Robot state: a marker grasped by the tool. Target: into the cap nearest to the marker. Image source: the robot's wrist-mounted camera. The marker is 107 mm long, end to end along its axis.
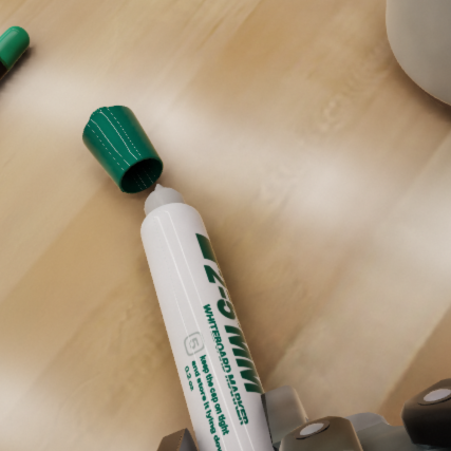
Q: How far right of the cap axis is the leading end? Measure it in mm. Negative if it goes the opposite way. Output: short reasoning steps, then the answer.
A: Leading end at (158, 185), cap at (141, 175)
Gap along the axis ≈ 5.1 mm
Pushed straight in, it lands at (149, 173)
Its miss has a component of 8.1 px right
Scale that way ≈ 3.37 px/mm
Offset = 8.1 / 3.37 = 2.4 mm
Answer: 2.4
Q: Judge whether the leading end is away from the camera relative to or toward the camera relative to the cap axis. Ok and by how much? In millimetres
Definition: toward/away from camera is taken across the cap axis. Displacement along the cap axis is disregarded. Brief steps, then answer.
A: Leading end at (158, 185), cap at (141, 175)
Gap along the axis ≈ 5.1 mm
Pushed straight in, it lands at (149, 173)
Its miss has a component of 2.5 px away from the camera
Scale that way ≈ 1.92 px/mm
Offset = 2.5 / 1.92 = 1.3 mm
Answer: Away, 1.3 mm
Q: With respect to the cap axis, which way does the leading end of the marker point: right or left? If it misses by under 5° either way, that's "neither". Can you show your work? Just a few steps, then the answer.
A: Leading end at (158, 185)
50 mm back along its center line: (202, 325)
If it were straight, that would be at (251, 318)
The difference has a component of 43.8 px left
At about 3.96 px/mm, that's 43.8 / 3.96 = 11.1 mm
Its rear end leans asin(11.1 / 50) = 13° that way, so its leading end points right
Answer: Right
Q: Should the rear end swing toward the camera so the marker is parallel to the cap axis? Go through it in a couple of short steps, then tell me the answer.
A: If it were straight, the marker would be seen about 57° from end-on
It's seen about 46° from end-on
Its rear end leans 57 - 46 = 11° toward the camera, so its leading end points away from the camera
Answer: No
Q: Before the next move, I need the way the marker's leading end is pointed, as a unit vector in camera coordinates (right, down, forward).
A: [-0.24, -0.75, 0.62]
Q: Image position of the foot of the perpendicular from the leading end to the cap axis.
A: (149, 187)
